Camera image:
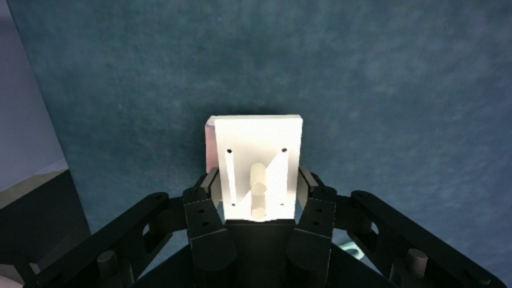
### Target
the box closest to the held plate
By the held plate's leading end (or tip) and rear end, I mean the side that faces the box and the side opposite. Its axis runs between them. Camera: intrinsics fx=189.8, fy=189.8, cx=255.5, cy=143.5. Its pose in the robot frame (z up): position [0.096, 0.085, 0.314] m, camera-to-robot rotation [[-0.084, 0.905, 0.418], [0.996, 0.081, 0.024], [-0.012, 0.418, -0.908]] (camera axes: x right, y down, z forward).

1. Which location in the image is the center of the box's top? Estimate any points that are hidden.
[237, 169]
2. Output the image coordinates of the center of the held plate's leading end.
[258, 173]
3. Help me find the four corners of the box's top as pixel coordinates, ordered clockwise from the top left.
[204, 124], [275, 130], [264, 206], [206, 201]
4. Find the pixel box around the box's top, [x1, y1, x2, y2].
[204, 124, 275, 206]
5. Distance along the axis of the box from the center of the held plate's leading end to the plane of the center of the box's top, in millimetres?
2.3 mm
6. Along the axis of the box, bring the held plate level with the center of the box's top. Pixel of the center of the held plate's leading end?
[258, 172]
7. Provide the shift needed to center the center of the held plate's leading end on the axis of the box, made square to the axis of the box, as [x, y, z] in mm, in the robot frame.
[-1.0, -17.4, 0.0]
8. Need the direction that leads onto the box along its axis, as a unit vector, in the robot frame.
[0.00, 0.00, -1.00]
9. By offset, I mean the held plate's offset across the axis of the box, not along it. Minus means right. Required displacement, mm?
17.4 mm
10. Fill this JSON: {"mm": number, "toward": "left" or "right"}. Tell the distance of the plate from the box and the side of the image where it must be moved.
{"mm": 17.4, "toward": "left"}
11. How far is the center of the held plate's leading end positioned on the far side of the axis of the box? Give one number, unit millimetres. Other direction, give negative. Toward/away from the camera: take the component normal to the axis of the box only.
0.8
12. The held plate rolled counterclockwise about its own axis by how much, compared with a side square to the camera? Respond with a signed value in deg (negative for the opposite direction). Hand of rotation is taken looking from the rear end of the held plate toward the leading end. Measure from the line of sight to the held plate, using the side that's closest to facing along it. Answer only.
0
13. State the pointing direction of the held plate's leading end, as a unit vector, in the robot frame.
[0.01, -0.01, -1.00]
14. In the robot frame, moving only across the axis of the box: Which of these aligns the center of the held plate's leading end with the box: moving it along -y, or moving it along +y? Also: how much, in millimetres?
-y, 17.4 mm
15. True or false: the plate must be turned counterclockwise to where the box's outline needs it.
False
